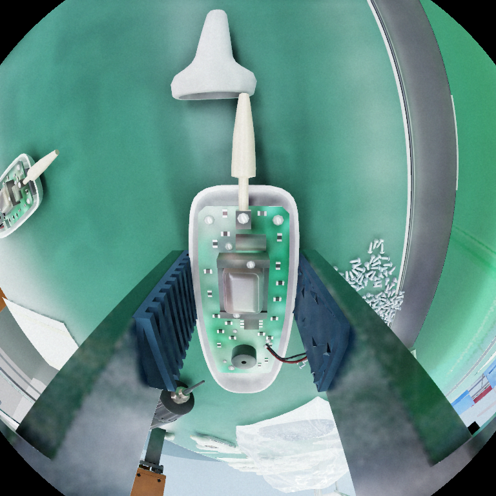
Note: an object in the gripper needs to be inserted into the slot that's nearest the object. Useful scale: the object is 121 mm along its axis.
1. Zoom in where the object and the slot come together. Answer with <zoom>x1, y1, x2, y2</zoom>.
<zoom>120, 10, 380, 270</zoom>
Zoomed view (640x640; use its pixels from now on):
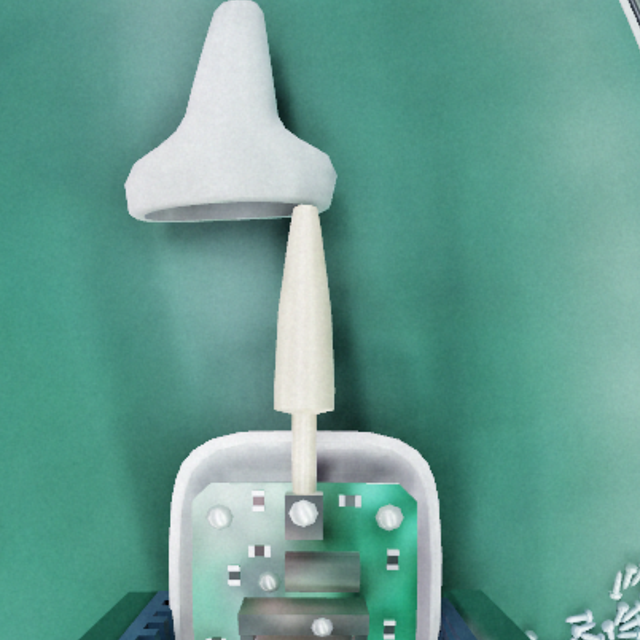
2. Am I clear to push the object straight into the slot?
No. Tilt the object's back end 9.4° away from the camera, pivoting on its leading end. Move the object 9.4 mm left and 7.3 mm away from the camera. Then slide it straight in.
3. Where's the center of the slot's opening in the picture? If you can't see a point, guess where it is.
(227, 210)
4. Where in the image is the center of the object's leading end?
(305, 209)
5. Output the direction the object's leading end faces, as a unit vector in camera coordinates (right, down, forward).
[0.00, -0.95, -0.30]
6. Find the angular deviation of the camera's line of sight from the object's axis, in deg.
66.3
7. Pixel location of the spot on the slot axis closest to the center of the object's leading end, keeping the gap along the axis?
(227, 221)
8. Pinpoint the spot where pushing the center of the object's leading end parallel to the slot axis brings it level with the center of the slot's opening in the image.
(305, 197)
